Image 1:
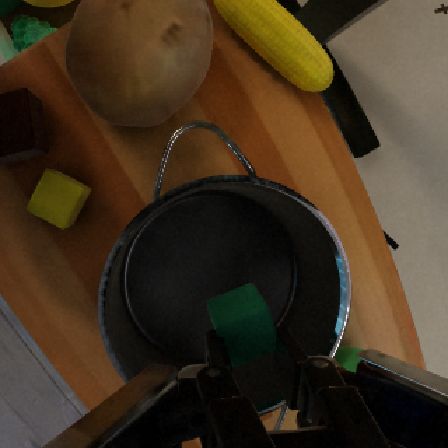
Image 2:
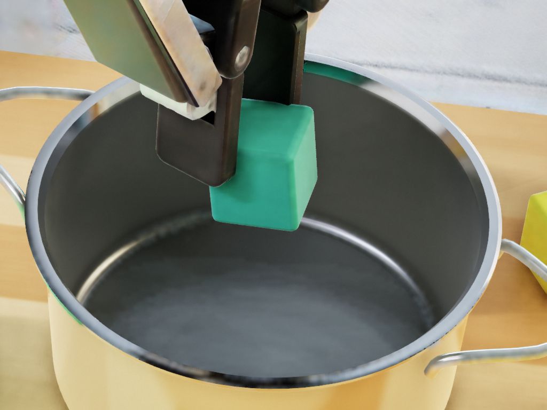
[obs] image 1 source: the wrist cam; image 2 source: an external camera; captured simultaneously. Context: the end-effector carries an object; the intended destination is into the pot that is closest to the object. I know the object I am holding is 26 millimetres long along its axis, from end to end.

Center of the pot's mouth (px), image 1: (233, 311)
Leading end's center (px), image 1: (236, 311)
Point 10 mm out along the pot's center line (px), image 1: (238, 318)
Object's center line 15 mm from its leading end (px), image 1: (243, 326)
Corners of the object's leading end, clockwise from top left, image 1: (204, 299), (252, 280), (265, 321), (221, 339)
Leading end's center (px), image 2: (265, 201)
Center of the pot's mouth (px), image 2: (264, 203)
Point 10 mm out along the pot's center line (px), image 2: (266, 177)
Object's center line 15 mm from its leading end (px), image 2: (262, 158)
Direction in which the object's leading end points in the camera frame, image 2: [0.06, 0.77, 0.64]
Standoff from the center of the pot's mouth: 1.9 mm
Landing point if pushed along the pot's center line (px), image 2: (265, 206)
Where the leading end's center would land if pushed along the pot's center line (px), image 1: (235, 310)
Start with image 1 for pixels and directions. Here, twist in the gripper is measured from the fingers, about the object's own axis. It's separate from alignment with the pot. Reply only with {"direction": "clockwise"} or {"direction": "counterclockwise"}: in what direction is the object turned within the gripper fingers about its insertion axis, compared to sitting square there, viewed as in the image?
{"direction": "counterclockwise"}
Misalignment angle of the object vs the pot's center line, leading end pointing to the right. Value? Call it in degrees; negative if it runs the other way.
0
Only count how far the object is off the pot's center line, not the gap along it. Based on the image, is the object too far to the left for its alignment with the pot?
No
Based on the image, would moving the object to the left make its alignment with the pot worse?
No
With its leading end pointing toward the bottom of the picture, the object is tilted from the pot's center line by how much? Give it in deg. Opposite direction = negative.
-8
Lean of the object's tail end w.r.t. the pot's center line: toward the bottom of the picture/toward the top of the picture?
Down
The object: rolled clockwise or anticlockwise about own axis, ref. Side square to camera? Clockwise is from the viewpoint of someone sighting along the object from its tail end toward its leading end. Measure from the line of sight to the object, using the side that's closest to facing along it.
Clockwise
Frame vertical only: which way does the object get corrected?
Toward the bottom
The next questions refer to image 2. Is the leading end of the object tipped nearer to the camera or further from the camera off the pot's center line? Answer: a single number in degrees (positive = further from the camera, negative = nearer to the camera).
-5
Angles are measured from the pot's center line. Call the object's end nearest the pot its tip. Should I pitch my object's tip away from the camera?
Yes.
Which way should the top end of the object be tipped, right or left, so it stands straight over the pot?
It should be tipped right.
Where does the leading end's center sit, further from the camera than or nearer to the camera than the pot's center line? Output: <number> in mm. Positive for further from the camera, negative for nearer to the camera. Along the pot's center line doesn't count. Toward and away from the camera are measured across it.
-1.1
